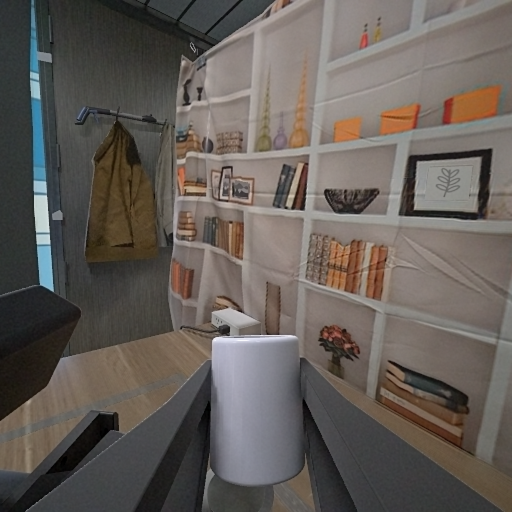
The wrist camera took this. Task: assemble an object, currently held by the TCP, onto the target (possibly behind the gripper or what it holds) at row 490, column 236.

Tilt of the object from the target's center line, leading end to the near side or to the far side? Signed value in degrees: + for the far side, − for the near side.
-22.9
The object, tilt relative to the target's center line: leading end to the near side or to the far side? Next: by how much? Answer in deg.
near side, 22.9°
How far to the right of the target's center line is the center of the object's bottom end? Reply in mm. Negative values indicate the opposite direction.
+6.9
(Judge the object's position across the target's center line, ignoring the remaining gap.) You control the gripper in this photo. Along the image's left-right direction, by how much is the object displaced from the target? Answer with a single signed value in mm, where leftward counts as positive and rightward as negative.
-6.9 mm
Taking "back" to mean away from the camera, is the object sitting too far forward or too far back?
too far back
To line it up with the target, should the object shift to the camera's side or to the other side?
the camera's side
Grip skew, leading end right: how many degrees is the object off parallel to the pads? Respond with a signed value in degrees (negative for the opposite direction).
+0.1
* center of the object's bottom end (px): [257, 461]
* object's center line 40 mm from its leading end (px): [255, 342]
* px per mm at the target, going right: 2.9
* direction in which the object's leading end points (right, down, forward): [0.02, 0.97, -0.25]
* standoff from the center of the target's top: 8.5 mm
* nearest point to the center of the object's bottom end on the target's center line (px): [237, 468]
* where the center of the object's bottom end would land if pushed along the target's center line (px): [256, 482]
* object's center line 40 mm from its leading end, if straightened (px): [262, 355]
